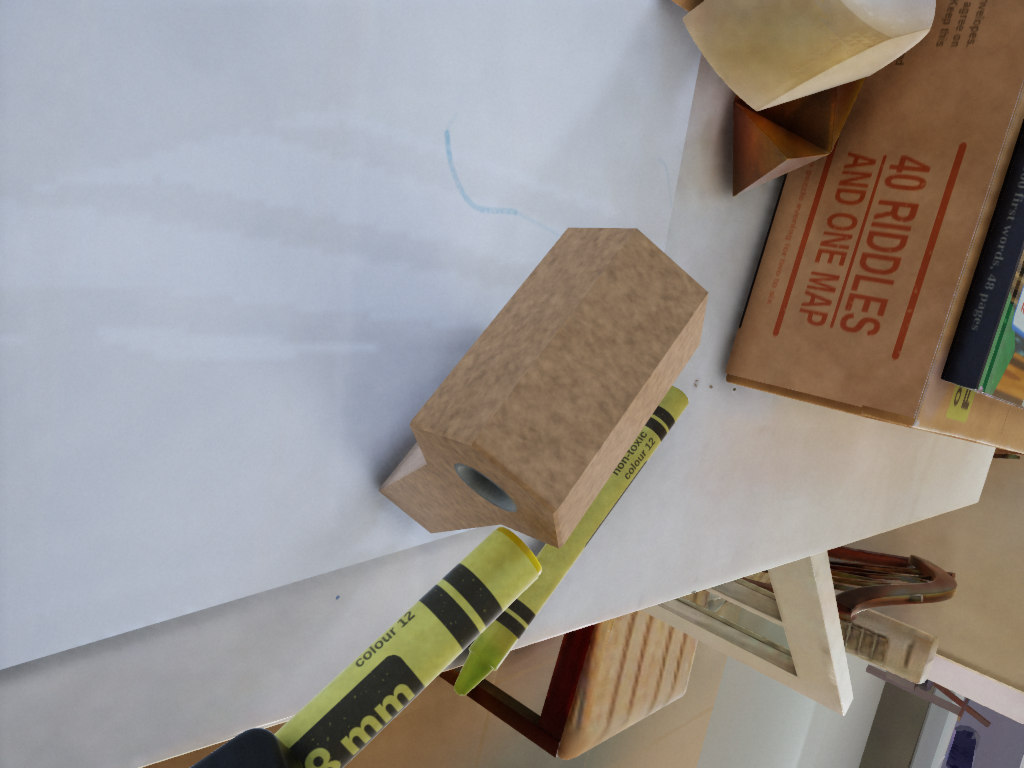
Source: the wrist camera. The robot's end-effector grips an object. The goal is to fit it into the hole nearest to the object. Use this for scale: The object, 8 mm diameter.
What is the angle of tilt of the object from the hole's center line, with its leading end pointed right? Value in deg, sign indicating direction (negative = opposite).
11.2

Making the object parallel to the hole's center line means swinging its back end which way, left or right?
Right
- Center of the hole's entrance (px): [485, 488]
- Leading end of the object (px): [521, 548]
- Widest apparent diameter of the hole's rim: 68 px
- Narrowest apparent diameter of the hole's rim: 17 px
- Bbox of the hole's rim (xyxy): [458, 466, 513, 509]
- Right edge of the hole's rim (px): [512, 508]
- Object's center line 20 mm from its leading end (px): [400, 663]
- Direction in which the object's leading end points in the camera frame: [0.72, -0.61, 0.34]
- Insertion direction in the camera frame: [0.57, -0.74, 0.36]
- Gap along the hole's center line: 4 mm
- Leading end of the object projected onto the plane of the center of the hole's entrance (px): [537, 526]
